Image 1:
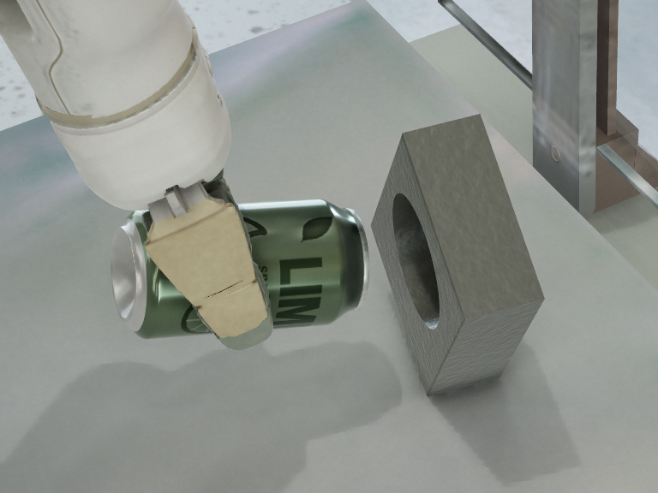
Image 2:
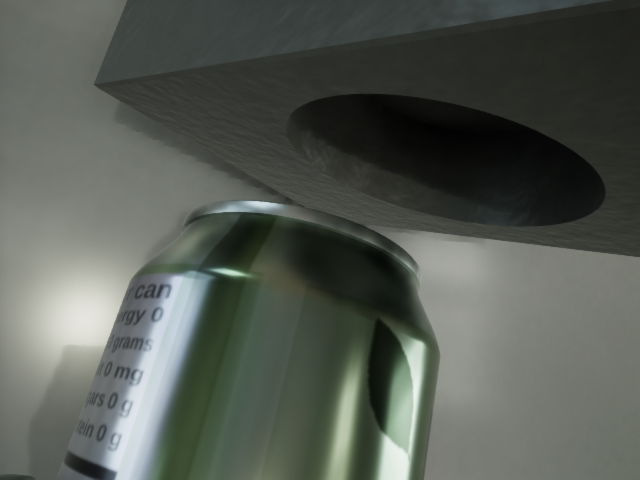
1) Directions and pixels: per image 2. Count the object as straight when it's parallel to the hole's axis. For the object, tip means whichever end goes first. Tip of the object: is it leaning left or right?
Left.

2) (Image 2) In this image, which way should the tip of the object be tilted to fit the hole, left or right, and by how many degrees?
Right, 4 degrees

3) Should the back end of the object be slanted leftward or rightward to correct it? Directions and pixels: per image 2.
It should be slanted leftward.

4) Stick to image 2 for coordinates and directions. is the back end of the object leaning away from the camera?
no

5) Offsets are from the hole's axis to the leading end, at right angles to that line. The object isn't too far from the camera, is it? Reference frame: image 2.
No, it isn't.

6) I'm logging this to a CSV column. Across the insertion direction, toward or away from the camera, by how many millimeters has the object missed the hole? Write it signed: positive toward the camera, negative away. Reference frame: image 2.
1.1

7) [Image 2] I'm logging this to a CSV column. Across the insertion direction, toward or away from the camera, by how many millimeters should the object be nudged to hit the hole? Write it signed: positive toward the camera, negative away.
-1.1

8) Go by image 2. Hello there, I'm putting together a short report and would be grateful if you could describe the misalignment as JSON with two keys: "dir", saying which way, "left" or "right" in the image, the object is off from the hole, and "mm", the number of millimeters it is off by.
{"dir": "left", "mm": 23.2}
